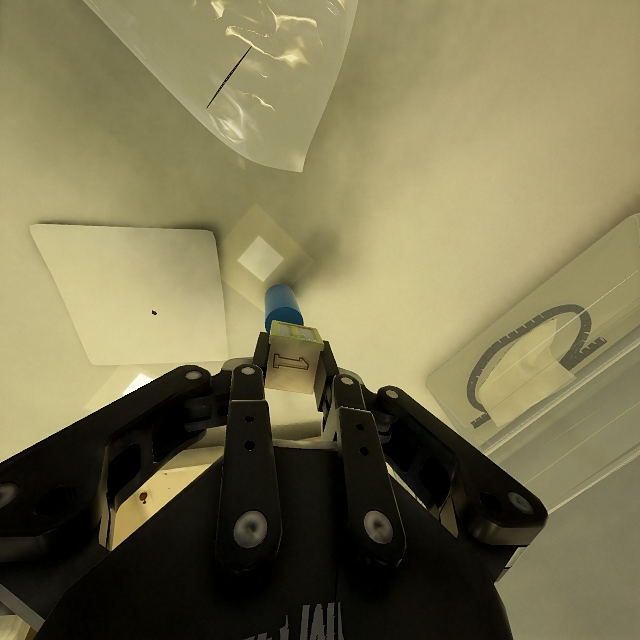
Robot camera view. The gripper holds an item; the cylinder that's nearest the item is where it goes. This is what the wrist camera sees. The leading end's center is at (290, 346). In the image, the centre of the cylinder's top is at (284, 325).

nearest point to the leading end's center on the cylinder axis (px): (288, 343)
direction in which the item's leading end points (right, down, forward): [-0.15, -0.24, 0.96]
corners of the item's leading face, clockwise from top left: (272, 319), (317, 327), (307, 371), (263, 364)
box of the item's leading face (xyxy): [263, 319, 317, 371]
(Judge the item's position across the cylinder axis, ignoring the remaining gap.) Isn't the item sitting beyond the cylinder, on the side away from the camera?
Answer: Yes
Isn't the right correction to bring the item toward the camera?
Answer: Yes
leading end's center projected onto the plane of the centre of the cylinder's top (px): (287, 327)
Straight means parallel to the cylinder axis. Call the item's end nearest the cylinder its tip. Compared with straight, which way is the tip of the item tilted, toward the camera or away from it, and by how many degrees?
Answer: Away from the camera, 11°
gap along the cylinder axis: 27.9 mm
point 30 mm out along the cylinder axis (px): (288, 345)
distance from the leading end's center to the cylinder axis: 2.6 mm
